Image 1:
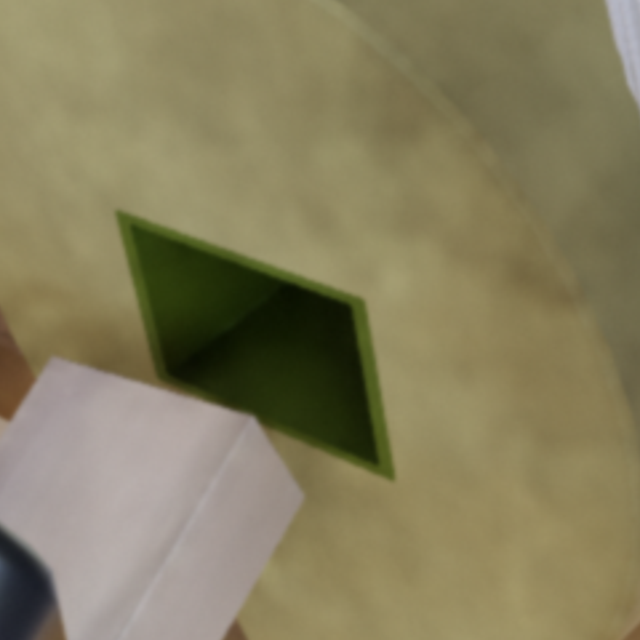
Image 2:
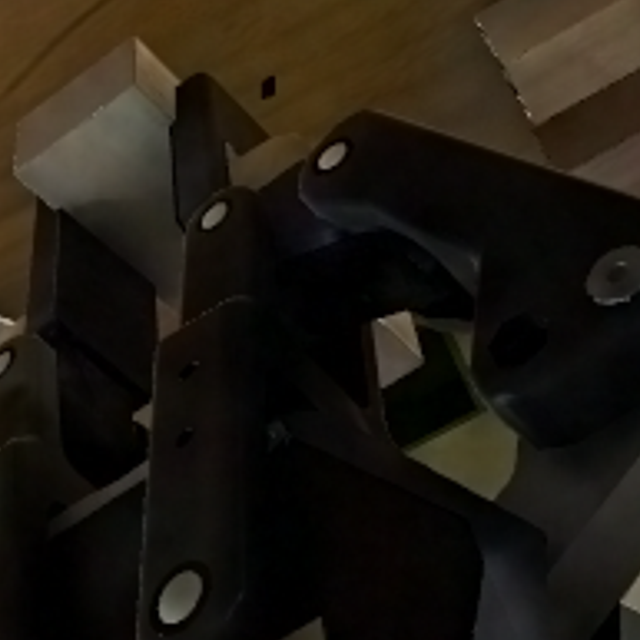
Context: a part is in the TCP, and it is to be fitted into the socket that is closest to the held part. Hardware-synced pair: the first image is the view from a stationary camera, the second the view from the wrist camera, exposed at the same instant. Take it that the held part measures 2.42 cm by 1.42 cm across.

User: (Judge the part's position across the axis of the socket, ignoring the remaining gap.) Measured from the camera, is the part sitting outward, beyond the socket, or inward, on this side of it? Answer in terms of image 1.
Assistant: Outward

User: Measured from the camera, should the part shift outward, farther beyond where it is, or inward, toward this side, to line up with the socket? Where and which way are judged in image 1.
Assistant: Inward

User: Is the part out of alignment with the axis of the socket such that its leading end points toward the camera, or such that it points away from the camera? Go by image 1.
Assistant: toward

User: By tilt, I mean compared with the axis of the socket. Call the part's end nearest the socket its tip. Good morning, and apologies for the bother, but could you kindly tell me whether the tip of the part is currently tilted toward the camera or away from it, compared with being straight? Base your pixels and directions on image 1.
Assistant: Toward

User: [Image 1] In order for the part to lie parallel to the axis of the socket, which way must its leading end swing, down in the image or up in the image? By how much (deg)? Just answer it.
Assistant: down, 19.3°

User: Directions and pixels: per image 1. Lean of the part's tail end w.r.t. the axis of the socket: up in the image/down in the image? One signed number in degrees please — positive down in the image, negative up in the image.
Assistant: 19.3
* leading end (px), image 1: [177, 424]
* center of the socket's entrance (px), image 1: [252, 342]
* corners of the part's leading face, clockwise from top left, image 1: [51, 353], [255, 414], [307, 496], [109, 432]
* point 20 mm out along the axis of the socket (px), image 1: [106, 456]
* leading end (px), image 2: [361, 369]
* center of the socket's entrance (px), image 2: [387, 400]
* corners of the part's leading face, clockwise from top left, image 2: [303, 374], [409, 308], [425, 363], [313, 431]
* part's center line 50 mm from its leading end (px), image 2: [183, 204]
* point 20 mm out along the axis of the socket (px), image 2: [346, 365]
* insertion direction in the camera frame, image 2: [0.43, 0.47, 0.77]
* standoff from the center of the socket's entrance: 11.0 mm
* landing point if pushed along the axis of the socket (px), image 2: [383, 388]
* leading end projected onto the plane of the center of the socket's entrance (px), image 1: [255, 363]
